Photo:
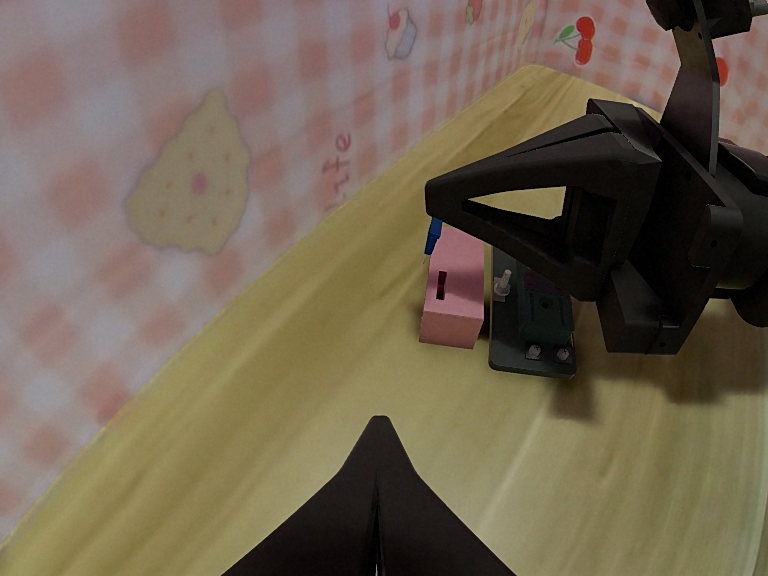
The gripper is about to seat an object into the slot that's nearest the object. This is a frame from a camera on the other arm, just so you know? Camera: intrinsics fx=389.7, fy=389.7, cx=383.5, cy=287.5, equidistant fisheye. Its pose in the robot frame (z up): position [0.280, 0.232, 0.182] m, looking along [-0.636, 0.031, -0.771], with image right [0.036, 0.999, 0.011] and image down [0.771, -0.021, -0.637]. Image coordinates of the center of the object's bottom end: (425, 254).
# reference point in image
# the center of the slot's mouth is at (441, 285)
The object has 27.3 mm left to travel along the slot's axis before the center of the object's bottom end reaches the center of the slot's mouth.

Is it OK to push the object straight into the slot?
Not yet. Tilt the object's rear end 10 degrees to the left and 7 degrees toward the viewer, pivoting on its leading end. Roll it 2 degrees anticlockwise, as seen from its rear end. Shift the object 9.7 mm to the right and 7.8 mm away from the viewer. Then guide it straight in.
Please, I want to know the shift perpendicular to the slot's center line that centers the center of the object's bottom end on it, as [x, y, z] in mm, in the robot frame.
[-5.3, 11.3, 0.0]
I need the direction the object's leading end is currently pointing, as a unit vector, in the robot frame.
[0.08, -0.20, -0.98]
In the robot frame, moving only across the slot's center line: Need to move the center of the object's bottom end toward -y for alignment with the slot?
no
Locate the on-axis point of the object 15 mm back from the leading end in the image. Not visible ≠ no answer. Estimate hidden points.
(435, 227)
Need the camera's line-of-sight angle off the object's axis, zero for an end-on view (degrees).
52 degrees
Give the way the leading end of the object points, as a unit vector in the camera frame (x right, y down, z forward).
[-0.20, 0.69, 0.70]
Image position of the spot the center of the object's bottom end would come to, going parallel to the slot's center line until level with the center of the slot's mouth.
(420, 293)
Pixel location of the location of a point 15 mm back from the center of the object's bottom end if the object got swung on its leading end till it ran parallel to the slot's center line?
(428, 228)
